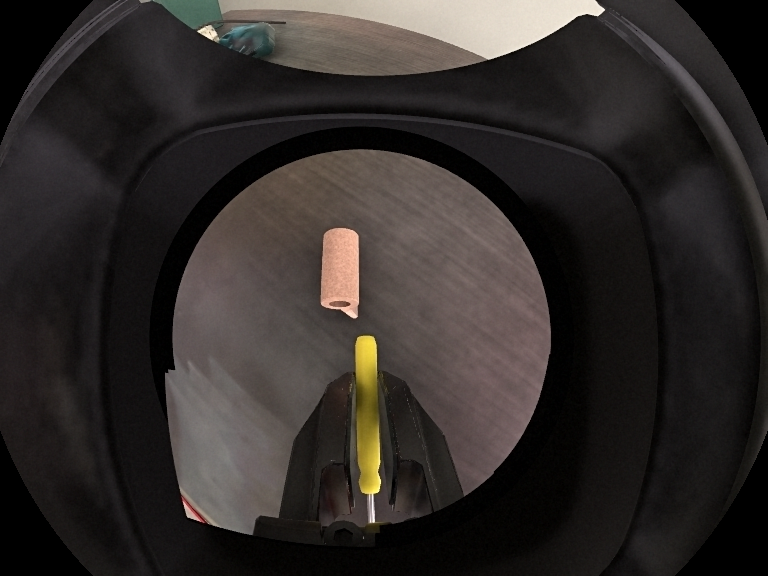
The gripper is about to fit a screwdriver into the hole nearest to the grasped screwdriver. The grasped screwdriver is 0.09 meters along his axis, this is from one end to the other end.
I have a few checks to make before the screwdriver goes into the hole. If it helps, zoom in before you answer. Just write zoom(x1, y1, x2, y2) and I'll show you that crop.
zoom(310, 290, 440, 420)
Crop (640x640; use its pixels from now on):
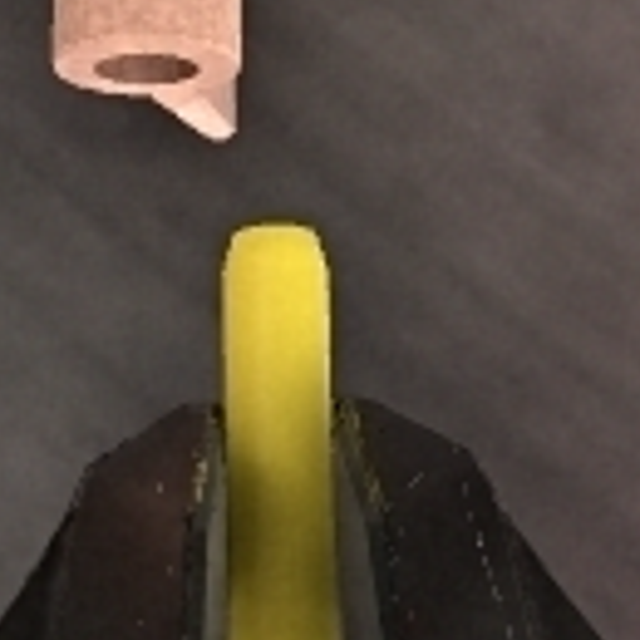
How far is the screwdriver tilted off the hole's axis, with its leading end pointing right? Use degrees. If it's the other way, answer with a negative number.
1
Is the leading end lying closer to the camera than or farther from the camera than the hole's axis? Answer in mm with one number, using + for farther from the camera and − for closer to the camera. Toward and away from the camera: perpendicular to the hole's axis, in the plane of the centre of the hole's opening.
-4.1
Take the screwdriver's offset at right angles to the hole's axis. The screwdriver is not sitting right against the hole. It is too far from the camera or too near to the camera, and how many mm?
Too near to the camera, by 4.1 mm.
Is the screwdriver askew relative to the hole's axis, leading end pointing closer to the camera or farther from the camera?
Farther
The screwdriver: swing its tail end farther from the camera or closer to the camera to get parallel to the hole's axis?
Farther
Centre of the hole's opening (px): [146, 69]
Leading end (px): [274, 235]
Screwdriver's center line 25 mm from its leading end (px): [281, 540]
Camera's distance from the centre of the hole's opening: 12.2 cm
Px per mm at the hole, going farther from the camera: 3.3
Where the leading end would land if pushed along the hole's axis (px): [270, 55]
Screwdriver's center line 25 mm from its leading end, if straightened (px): [284, 540]
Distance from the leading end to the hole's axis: 11.5 mm
